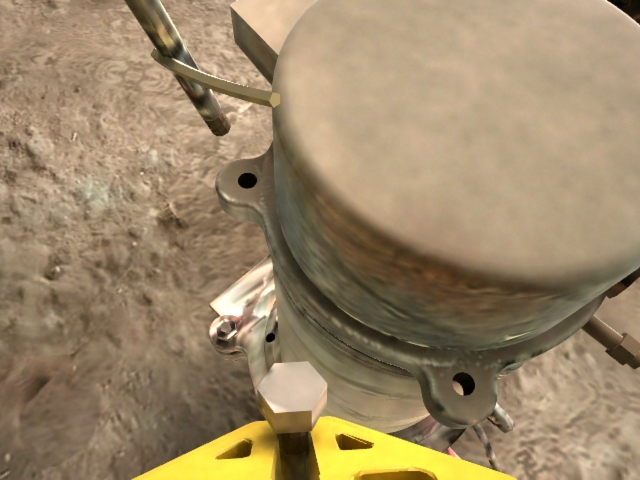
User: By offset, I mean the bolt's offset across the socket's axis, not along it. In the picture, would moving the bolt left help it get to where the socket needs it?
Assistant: No
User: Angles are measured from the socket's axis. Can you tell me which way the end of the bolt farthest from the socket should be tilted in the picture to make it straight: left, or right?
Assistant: Right
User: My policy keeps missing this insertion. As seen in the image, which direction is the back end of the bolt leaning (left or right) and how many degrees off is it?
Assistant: Left, 12 degrees
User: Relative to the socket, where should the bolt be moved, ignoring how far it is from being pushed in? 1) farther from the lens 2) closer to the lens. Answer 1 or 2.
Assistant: 1
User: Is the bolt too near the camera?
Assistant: Yes
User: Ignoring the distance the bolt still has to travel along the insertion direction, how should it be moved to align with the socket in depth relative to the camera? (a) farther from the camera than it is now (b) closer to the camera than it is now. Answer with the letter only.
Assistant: a
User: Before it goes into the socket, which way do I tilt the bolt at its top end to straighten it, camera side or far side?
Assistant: Far side
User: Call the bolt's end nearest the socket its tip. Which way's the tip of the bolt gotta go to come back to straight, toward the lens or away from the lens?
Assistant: Toward
